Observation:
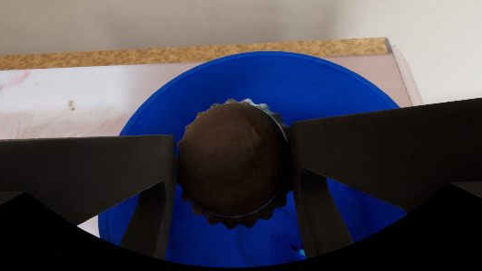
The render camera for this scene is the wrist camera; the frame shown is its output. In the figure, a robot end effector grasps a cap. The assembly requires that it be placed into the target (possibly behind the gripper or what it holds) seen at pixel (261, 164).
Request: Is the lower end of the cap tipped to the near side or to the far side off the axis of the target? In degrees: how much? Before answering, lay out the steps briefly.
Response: Lower end at [235, 159]
10 mm back along its center line: [226, 151]
If it were straight, that would be at [231, 138]
The difference has a component of 11.1 px to the near side
At about 3.6 px/mm, that's 11.1 / 3.6 = 3.1 mm
Its back end leans asin(3.1 / 10) = 18° that way, so its lower end points to the far side
Answer: Far side, 18°
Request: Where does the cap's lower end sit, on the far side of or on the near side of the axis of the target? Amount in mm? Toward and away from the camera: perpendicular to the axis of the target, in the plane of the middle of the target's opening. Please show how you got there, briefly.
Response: Lower end at [235, 159], target at [261, 164]
Gap along the axis ≈ 11.5 mm
Pushed straight in, it lands at [239, 179]
Its miss has a component of 12.5 px to the near side
Scale that way ≈ 3.18 px/mm
Offset = 12.5 / 3.18 = 3.9 mm
Answer: Near side, 3.9 mm
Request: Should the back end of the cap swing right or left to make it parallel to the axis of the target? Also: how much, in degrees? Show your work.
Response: Lower end at [235, 159]
10 mm back along its center line: [226, 151]
If it were straight, that would be at [231, 138]
The difference has a component of 5.9 px left
At about 4.2 px/mm, that's 5.9 / 4.2 = 1.4 mm
Its back end leans asin(1.4 / 10) = 8° that way, so its lower end points right
Answer: Right, 8°
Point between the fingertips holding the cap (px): [232, 154]
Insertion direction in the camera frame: [0.09, 0.68, 0.73]
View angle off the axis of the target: 29°
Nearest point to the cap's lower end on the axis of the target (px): [259, 142]
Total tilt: 20°
